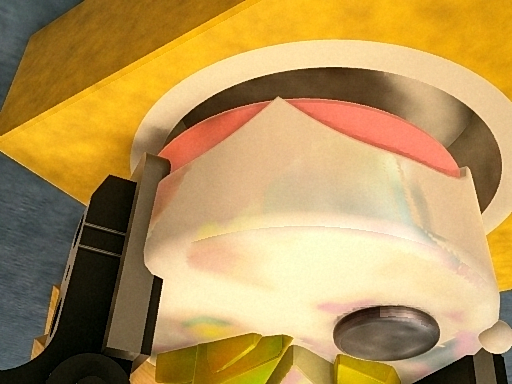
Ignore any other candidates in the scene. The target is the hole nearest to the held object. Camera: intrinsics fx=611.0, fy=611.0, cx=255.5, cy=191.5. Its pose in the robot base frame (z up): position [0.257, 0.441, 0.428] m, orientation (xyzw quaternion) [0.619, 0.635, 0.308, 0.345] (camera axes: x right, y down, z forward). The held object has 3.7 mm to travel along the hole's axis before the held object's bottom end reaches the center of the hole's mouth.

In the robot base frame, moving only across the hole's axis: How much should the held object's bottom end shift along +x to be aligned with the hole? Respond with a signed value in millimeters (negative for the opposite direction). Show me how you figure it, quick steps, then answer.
Move right ≈ 5.2 mm, along [-0.07, 1.00, 0.00]
Move farther from the camera ≈ -1.6 mm, along [1.00, 0.07, 0.00]
x: 5.2 × -0.07 + -1.6 × 1.0 = -2.0 mm
Answer: -2.0
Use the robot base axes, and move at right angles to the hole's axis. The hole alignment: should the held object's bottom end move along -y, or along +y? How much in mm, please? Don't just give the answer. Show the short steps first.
Move right ≈ 5.2 mm, along [-0.07, 1.00, 0.00]
Move farther from the camera ≈ -1.6 mm, along [1.00, 0.07, 0.00]
y: 5.2 × 1.0 + -1.6 × 0.07 = 5.1 mm
Answer: +y, 5.1 mm
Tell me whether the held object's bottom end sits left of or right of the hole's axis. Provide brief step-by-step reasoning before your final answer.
Leading end at (300, 208), hole at (325, 190)
Gap along the axis ≈ 3.7 mm
Pushed straight in, it lands at (300, 194)
Its miss has a component of 24.2 px left
Scale that way ≈ 4.62 px/mm
Offset = 24.2 / 4.62 = 5.2 mm
Answer: Left
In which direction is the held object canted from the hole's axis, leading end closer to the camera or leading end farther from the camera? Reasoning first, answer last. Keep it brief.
Leading end at (300, 208)
30 mm back along its center line: (302, 339)
If it were straight, that would be at (298, 342)
The difference has a component of 2.8 px closer to the camera
At about 2.02 px/mm, that's 2.8 / 2.02 = 1.4 mm
Its tail end leans asin(1.4 / 30) = 3° that way, so its leading end points farther from the camera
Answer: Farther
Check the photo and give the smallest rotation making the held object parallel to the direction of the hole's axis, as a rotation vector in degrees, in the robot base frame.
[1, 3, 0]
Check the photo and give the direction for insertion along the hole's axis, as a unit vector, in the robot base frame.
[0.00, 0.00, -1.00]
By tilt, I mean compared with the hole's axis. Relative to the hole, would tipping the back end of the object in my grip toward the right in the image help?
No
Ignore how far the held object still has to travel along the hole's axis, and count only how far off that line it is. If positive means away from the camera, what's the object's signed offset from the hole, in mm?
+1.6 mm
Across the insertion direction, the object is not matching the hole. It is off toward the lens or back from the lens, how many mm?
Back from the lens, 1.6 mm.
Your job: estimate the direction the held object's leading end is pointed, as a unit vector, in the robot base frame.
[0.05, -0.02, -1.00]
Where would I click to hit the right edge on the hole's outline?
(496, 191)
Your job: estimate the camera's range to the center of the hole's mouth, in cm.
13.3 cm
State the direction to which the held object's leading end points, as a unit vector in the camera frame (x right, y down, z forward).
[0.03, -0.79, 0.61]
